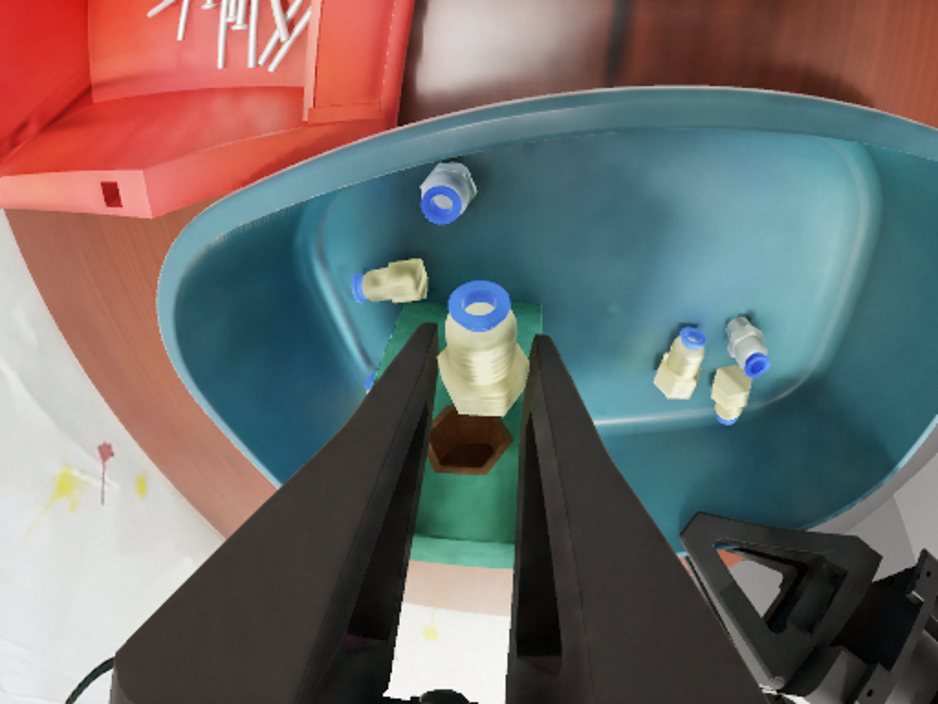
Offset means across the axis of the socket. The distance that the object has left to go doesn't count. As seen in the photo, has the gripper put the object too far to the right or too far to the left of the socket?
It has put it too far to the right.

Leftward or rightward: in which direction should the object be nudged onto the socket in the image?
Leftward

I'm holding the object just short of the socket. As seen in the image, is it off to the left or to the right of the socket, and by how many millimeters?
To the right, 5.9 mm

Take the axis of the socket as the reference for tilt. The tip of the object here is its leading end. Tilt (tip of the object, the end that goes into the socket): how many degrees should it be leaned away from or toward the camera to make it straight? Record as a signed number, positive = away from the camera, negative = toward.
-11°

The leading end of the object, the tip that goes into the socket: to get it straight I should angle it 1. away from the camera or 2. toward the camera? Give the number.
2

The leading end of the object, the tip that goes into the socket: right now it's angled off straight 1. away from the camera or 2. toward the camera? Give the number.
1
